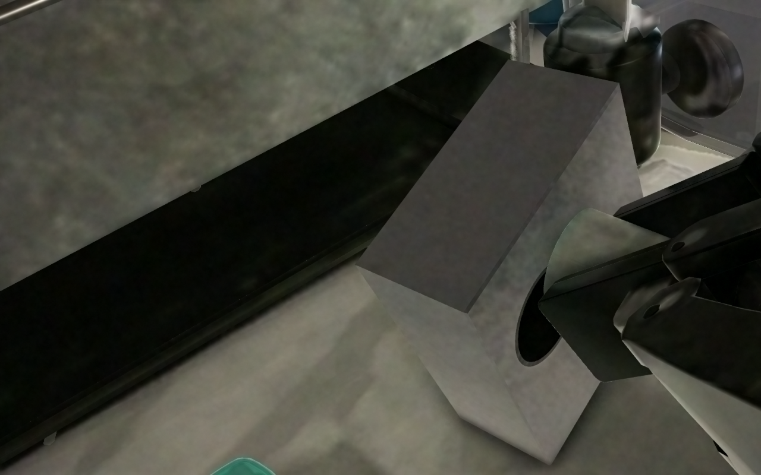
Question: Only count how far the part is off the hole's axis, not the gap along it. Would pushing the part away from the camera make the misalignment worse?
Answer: No
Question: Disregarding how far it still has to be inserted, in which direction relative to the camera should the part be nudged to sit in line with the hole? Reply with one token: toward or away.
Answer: away
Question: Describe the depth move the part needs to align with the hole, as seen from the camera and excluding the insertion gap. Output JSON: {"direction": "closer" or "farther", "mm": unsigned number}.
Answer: {"direction": "farther", "mm": 10.4}
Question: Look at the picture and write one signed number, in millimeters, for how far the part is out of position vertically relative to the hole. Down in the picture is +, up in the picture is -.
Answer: -13.0 mm
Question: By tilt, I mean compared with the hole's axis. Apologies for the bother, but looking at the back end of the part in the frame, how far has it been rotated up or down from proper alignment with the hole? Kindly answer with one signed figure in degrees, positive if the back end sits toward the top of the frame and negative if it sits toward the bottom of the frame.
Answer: -3°
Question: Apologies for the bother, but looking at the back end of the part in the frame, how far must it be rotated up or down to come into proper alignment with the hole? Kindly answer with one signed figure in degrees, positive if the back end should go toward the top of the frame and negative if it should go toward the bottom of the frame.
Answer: +3°
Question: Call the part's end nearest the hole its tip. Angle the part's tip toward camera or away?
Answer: away
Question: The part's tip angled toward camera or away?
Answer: toward
